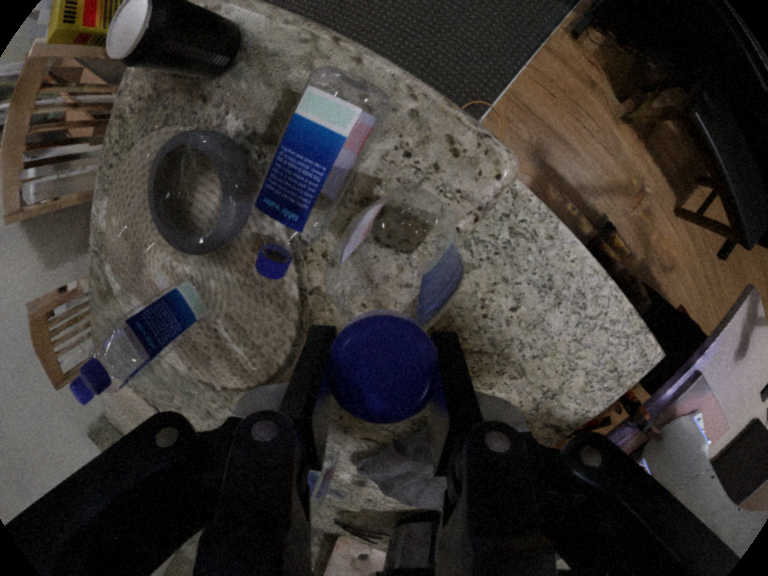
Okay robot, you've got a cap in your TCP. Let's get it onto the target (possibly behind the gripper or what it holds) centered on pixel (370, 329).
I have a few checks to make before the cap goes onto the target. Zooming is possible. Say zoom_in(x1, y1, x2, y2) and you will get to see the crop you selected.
zoom_in(300, 260, 520, 480)
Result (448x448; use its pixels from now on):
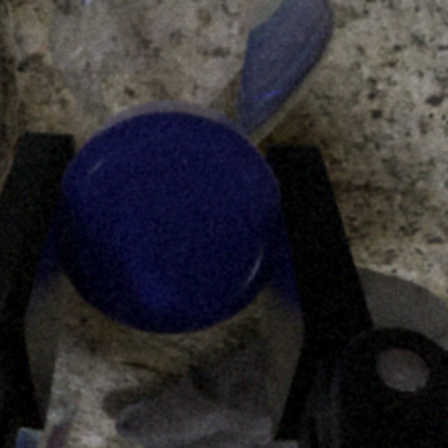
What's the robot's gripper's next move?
Swing the cap's tail end 2 deg left and 26 deg to the far side, pivoting on its leading end. Move the cap 0.72 cm left and 0.10 cm to the near side. Then push it straight on.
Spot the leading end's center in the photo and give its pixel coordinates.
[169, 199]
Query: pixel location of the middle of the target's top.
[143, 140]
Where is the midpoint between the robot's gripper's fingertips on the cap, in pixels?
[169, 190]
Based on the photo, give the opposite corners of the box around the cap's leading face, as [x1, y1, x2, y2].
[69, 99, 269, 292]
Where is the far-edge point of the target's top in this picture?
[125, 195]
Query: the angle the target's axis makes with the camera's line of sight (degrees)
34 deg
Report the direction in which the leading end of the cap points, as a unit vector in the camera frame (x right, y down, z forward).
[0.00, -0.01, 1.00]
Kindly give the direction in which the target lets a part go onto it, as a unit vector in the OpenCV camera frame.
[0.18, -0.41, 0.90]
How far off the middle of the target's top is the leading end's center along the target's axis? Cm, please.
1.15 cm
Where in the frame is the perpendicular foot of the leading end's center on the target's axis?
[127, 179]
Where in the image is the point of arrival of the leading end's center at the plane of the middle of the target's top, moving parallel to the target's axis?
[181, 159]
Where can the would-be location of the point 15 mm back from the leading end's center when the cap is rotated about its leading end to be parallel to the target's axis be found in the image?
[150, 264]
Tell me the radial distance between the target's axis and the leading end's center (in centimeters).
0.72 cm
